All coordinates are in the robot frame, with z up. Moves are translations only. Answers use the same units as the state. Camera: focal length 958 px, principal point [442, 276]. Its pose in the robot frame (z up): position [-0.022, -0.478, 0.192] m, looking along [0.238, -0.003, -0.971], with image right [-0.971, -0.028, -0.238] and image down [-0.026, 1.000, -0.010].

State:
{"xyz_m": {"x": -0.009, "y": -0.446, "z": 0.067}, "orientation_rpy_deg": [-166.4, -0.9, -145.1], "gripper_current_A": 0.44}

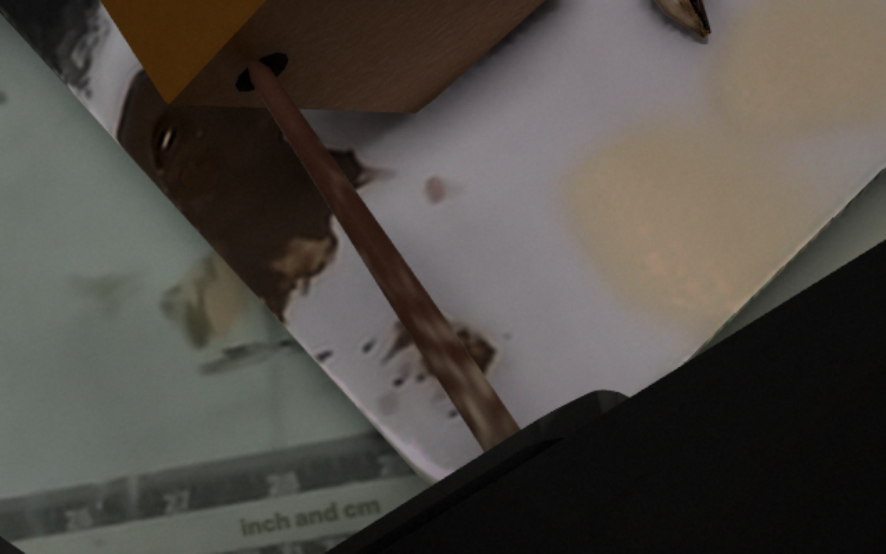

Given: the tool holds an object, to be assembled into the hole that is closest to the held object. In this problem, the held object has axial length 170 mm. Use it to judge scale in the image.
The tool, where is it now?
{"x": -0.009, "y": -0.446, "z": 0.067}
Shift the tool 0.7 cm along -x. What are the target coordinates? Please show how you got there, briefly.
Now at {"x": -0.009, "y": -0.446, "z": 0.067}
Move by {"x": -0.007, "y": 0.000, "z": 0.000}
x: -0.009 - 0.007 = -0.016
y: -0.446 + 0.000 = -0.446
z: 0.067 + 0.000 = 0.067
Answer: {"x": -0.016, "y": -0.446, "z": 0.067}
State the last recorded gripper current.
0.44 A
